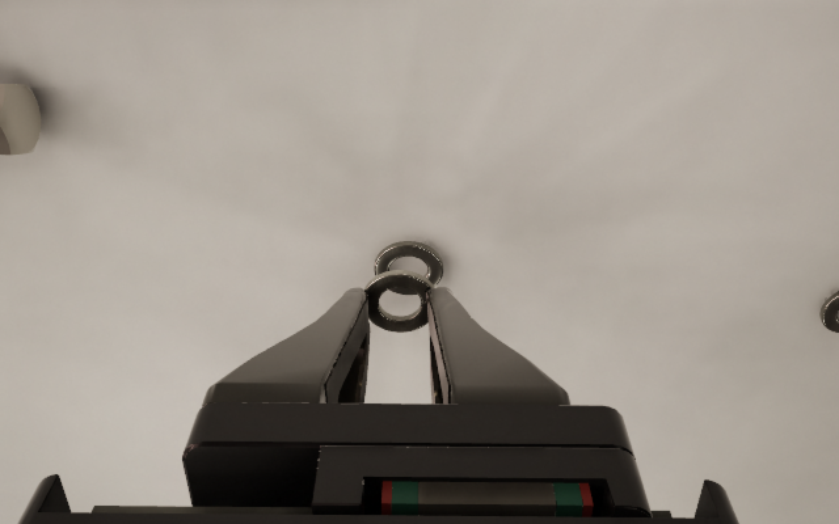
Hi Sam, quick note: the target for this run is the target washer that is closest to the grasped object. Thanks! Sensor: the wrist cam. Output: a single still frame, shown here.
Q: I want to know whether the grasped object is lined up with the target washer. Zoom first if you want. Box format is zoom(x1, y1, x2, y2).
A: zoom(320, 190, 510, 380)
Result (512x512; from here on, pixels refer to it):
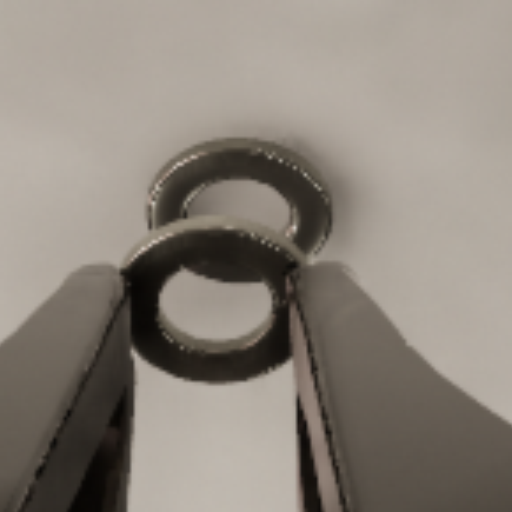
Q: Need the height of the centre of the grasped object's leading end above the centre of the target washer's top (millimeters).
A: 19.8 mm
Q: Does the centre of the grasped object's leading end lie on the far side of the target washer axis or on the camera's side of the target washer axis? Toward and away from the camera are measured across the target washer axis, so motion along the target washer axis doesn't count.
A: camera's side
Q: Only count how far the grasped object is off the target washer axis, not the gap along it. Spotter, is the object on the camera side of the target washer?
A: Yes
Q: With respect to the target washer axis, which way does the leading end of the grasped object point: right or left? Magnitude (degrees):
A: 0°
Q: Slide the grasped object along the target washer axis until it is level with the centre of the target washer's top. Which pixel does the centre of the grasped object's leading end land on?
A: [222, 158]
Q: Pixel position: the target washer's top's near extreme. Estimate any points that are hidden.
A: [242, 148]
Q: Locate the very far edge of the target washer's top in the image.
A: [236, 286]
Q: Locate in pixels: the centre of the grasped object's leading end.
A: [216, 296]
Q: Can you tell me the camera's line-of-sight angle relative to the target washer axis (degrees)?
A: 43°
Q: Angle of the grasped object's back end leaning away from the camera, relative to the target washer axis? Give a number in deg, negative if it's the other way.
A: -6
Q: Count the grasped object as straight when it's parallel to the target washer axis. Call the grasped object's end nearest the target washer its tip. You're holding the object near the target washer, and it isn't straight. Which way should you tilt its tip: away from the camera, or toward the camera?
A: toward
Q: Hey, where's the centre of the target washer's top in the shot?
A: [239, 219]
